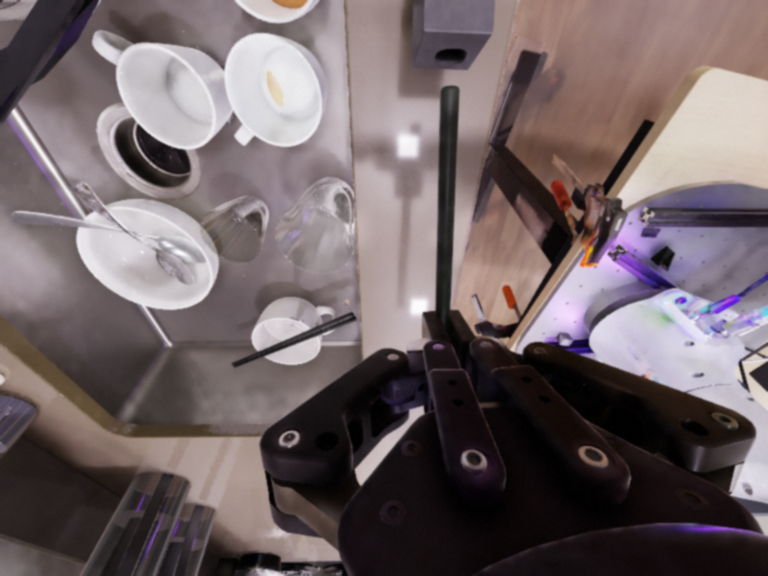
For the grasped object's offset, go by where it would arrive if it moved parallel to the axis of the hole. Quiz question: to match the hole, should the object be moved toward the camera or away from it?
Away from it

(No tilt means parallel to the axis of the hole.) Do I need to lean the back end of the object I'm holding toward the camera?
Yes.
